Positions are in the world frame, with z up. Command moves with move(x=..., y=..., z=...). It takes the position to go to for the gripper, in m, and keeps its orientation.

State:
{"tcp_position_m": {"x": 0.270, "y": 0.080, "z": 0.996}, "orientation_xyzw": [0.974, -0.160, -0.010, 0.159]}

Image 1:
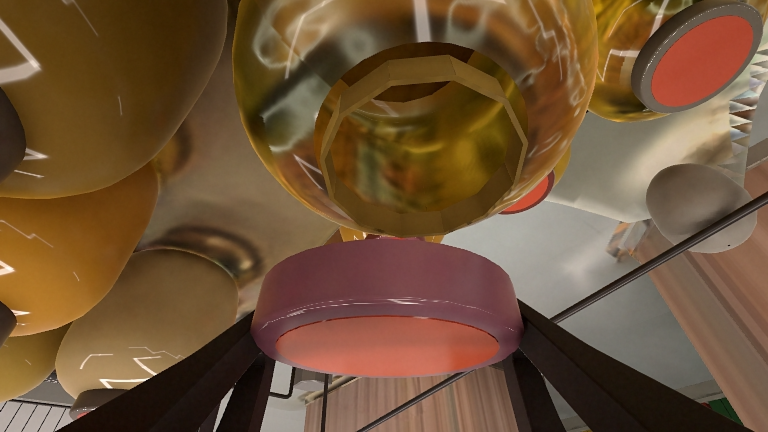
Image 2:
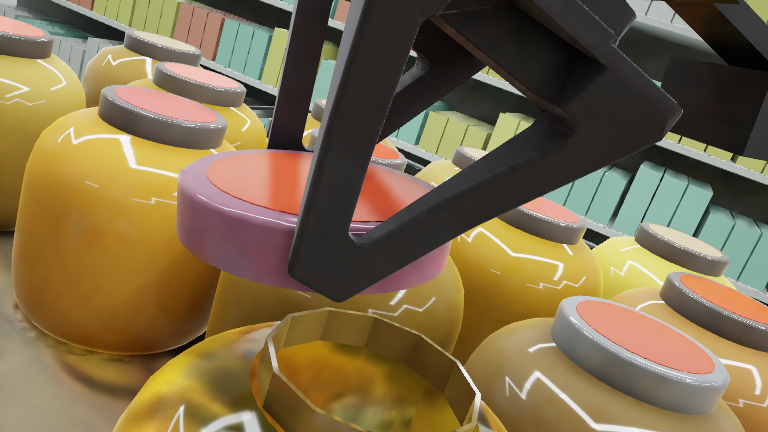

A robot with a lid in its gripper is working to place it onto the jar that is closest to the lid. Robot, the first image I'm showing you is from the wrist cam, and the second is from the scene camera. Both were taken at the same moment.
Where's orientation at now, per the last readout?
[0.974, -0.160, -0.010, 0.159]
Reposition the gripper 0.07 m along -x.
move(x=0.200, y=0.080, z=0.996)
